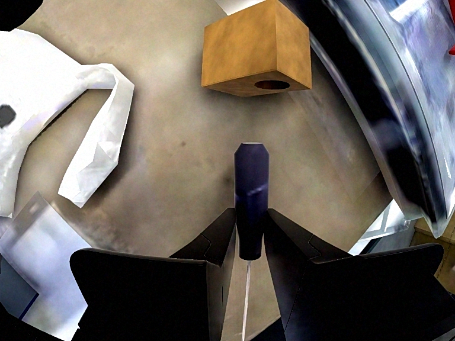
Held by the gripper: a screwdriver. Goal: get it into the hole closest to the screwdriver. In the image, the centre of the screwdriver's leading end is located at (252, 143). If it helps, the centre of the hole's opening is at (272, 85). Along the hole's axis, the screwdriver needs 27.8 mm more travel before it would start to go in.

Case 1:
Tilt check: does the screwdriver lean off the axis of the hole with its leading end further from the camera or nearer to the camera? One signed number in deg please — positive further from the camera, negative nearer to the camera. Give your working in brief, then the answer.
If it were straight, the screwdriver would be seen about 89° from end-on
It's seen about 95° from end-on
Its back end leans 95 - 89 = 6° further from the camera, so its leading end points nearer to the camera
Answer: -6
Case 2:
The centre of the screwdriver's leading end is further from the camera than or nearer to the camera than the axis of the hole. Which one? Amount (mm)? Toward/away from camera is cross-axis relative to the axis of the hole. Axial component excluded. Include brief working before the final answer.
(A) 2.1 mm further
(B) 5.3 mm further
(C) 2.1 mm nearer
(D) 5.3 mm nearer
Leading end at (252, 143), hole at (272, 85)
Gap along the axis ≈ 27.8 mm
Pushed straight in, it lands at (253, 81)
Its miss has a component of 3.1 px nearer to the camera
Scale that way ≈ 0.58 px/mm
Offset = 3.1 / 0.58 = 5.3 mm
Answer: D
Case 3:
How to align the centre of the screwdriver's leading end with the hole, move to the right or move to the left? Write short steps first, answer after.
Leading end at (252, 143), hole at (272, 85)
Gap along the axis ≈ 27.8 mm
Pushed straight in, it lands at (253, 81)
Its miss has a component of 18.9 px to the left
Scale that way ≈ 2.18 px/mm
Offset = 18.9 / 2.18 = 8.7 mm
Answer: Right
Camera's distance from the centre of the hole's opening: 11.2 cm
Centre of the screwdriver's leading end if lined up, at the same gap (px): (271, 143)
